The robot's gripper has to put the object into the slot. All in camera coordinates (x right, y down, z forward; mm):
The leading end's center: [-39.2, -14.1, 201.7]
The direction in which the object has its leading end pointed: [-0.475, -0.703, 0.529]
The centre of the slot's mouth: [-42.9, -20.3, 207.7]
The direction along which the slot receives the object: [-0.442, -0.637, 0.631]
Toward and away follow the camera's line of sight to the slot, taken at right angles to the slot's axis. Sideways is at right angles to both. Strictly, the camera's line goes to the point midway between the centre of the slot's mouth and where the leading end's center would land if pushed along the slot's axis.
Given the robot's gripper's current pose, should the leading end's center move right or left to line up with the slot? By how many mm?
0 mm

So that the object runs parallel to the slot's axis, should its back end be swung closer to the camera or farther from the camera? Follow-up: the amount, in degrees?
7.2 deg closer

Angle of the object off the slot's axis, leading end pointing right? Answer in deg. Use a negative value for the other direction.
-0.7
